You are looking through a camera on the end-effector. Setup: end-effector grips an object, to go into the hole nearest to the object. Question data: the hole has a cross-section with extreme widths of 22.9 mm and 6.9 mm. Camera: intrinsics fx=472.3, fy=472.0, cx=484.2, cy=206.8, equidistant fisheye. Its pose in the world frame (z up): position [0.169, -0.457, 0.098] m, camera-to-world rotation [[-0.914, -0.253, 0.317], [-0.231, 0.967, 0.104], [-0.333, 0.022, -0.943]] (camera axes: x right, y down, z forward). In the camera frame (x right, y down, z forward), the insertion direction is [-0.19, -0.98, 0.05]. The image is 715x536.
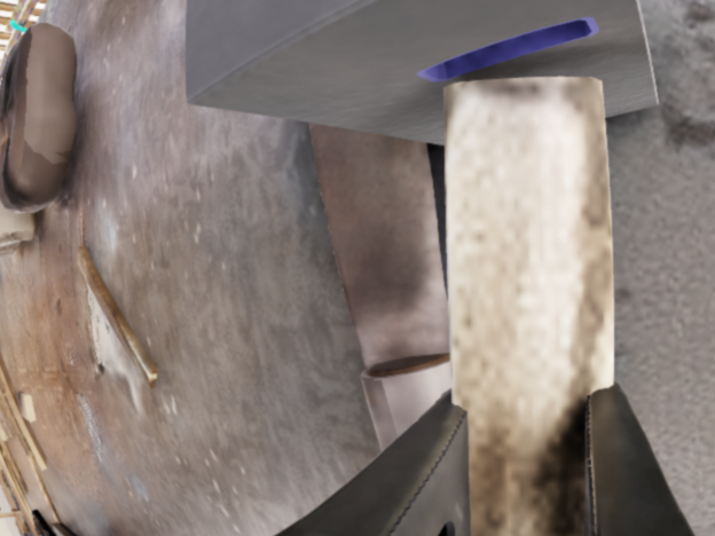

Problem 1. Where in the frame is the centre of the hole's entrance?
(505, 50)
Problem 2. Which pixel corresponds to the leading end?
(522, 84)
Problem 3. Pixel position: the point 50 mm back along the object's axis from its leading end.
(532, 437)
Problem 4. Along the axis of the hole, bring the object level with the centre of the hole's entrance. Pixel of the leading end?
(517, 61)
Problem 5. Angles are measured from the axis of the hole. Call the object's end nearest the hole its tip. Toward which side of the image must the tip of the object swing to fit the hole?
Left
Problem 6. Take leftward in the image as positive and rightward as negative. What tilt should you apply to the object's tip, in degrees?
9.1°
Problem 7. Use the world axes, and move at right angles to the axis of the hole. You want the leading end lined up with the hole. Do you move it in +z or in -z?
+z
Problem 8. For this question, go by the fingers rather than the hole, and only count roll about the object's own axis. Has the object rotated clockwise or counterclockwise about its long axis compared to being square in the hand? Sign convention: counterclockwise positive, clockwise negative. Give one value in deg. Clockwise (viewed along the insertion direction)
-7.4
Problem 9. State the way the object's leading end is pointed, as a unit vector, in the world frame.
[0.30, -0.95, -0.09]
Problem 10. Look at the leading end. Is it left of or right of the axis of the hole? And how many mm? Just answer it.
Right, 1.3 mm
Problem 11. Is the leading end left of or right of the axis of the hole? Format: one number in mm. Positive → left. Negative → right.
-1.3
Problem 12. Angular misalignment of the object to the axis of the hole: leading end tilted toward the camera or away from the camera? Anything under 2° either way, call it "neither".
Away
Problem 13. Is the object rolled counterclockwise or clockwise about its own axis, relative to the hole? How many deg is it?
Clockwise, 18.1°
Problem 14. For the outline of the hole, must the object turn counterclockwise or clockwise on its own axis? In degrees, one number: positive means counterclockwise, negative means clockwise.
18.1
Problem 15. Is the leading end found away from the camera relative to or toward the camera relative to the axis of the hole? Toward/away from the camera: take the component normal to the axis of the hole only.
Away
